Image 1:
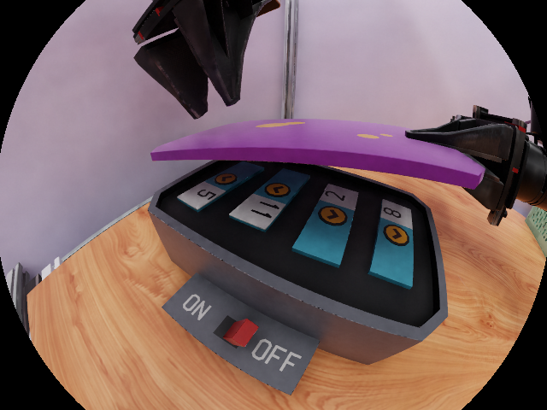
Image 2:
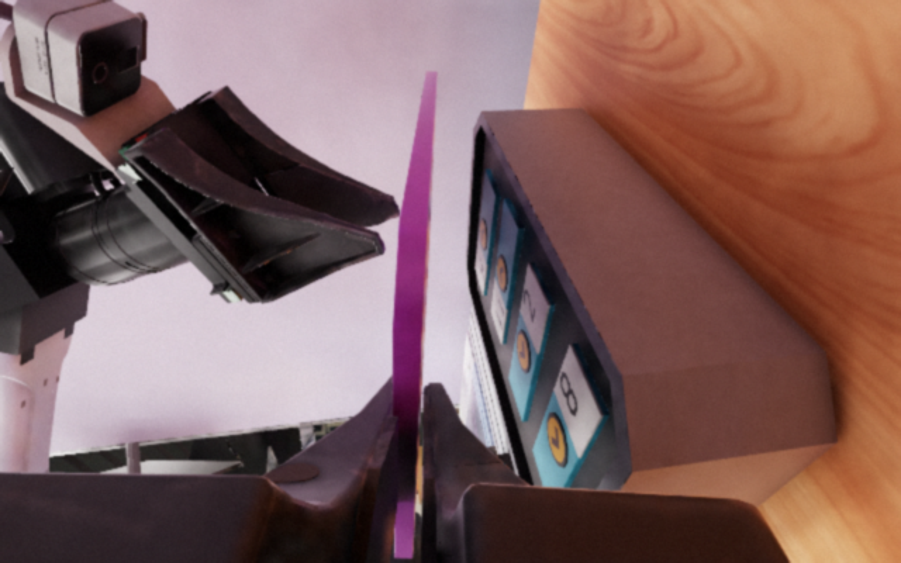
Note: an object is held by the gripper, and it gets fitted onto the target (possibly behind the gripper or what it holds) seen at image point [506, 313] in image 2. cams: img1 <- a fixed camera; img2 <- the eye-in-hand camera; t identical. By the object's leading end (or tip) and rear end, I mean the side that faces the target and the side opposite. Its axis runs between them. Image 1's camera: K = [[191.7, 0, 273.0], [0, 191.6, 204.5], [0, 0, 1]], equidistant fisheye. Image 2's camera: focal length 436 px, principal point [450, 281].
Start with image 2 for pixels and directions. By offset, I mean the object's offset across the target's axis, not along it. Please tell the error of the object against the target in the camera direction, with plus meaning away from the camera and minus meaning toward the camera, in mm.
-9.4 mm
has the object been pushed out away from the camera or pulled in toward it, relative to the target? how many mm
pulled in toward the camera, 9.4 mm
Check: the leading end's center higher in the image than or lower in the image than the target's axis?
Higher
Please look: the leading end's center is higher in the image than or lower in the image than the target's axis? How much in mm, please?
Higher, 25.5 mm
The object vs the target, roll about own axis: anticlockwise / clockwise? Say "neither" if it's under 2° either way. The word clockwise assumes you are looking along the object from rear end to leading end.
Anticlockwise
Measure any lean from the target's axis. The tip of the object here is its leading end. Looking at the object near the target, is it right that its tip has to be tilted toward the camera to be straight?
No
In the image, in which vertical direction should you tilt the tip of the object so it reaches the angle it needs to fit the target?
Up
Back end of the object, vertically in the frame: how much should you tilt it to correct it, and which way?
8°, down
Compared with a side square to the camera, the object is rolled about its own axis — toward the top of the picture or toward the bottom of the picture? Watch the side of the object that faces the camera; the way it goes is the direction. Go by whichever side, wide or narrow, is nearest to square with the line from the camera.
Down
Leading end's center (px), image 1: [307, 134]
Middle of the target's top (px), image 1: [302, 199]
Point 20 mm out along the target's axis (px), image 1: [306, 172]
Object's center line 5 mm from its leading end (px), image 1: [306, 127]
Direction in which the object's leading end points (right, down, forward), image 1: [0.07, 0.86, 0.50]
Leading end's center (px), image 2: [427, 264]
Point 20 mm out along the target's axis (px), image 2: [465, 317]
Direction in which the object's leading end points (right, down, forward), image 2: [1.00, 0.05, 0.05]
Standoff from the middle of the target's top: 36.2 mm
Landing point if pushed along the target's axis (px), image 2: [506, 258]
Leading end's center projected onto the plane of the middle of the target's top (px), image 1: [302, 180]
